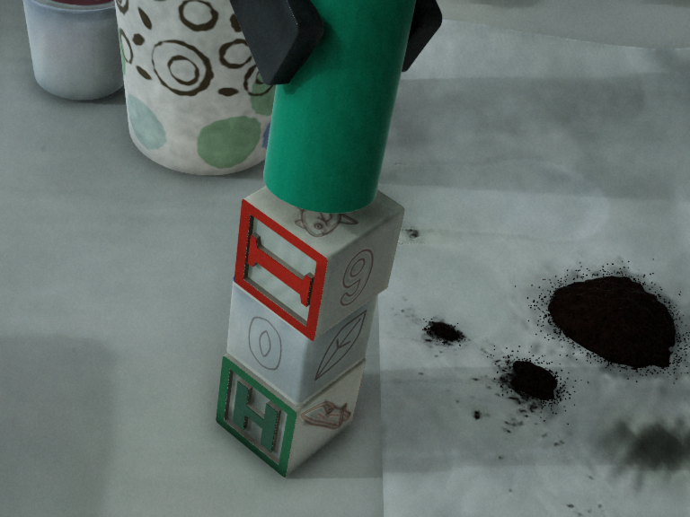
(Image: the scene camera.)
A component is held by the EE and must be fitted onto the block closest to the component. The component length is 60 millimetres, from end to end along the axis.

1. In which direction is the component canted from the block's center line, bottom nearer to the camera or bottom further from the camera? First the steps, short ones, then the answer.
If it were straight, the component would be seen about 52° from end-on
It's seen about 62° from end-on
Its top leans 62 - 52 = 10° further from the camera, so its bottom points nearer to the camera
Answer: nearer

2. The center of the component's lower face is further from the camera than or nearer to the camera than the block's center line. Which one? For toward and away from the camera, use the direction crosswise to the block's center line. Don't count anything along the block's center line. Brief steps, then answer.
Bottom at x=319, y=184, block at x=324, y=202
Gap along the axis ≈ 8.0 mm
Pushed straight on, it lands at x=316, y=209
Its miss has a component of 7.7 px nearer to the camera
Scale that way ≈ 2.5 px/mm
Offset = 7.7 / 2.5 = 3.1 mm
Answer: nearer
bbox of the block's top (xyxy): [241, 152, 406, 259]
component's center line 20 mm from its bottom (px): x=331, y=112
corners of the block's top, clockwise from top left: x=241, y=197, x=321, y=152, x=406, y=208, x=327, y=259
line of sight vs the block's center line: 51°
